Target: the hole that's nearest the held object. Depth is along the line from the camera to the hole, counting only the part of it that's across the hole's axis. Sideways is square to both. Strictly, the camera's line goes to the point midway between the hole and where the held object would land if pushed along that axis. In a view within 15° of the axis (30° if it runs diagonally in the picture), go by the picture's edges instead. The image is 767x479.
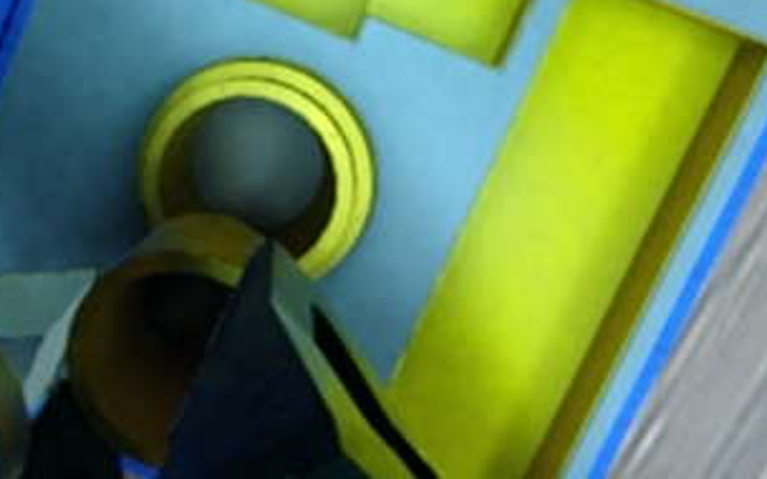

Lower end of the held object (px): (208, 288)
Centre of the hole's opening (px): (246, 184)
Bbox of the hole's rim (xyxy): [157, 94, 337, 273]
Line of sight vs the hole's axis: 15°
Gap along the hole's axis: 20 mm
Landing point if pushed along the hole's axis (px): (221, 257)

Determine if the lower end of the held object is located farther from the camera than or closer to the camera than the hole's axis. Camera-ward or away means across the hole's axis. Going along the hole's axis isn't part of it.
Farther

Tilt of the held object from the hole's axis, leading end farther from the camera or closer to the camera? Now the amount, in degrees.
5° closer

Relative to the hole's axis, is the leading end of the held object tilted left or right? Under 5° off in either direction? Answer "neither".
neither

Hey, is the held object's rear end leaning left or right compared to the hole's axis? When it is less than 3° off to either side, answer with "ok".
ok
